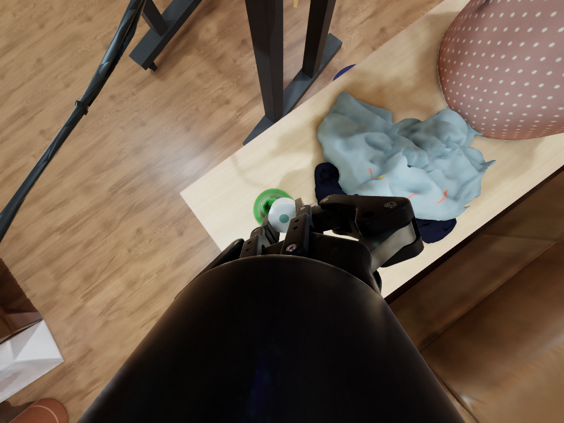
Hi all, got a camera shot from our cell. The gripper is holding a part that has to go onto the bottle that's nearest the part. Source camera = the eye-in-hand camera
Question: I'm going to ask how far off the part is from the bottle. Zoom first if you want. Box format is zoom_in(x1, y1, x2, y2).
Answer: zoom_in(230, 160, 330, 260)
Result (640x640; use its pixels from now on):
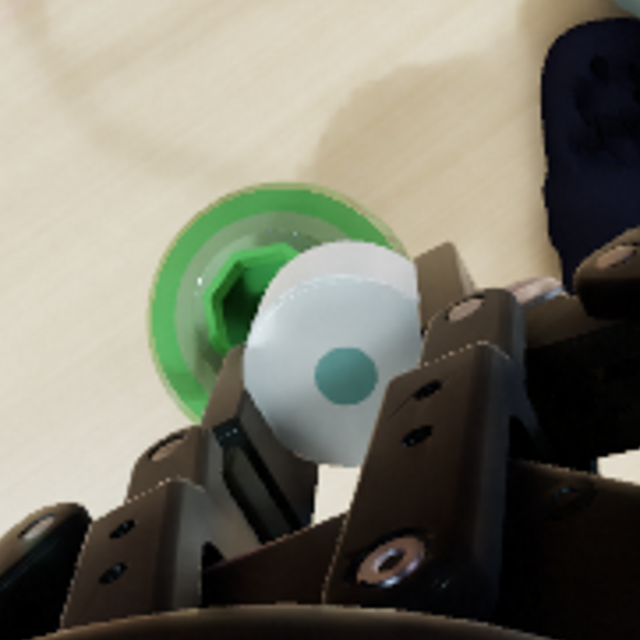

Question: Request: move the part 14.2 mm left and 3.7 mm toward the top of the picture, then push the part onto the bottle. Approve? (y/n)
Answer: No. Swing the part's back end 3° right and 20° toward the top of the picture, pivoting on its leading end. Then make that move, and guide it straight on.
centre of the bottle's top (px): (270, 310)
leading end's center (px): (350, 329)
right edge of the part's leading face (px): (443, 330)
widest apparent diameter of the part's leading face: 185 px
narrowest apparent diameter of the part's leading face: 173 px
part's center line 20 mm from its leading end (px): (346, 374)
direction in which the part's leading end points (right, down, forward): [0.05, -0.33, 0.94]
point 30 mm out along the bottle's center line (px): (257, 302)

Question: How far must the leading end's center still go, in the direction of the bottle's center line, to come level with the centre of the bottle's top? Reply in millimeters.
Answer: Hard to tell from nearly end-on: about 14 to 34 mm. A look from the side would help.
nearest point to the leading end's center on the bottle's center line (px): (262, 306)
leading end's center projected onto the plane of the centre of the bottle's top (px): (349, 331)
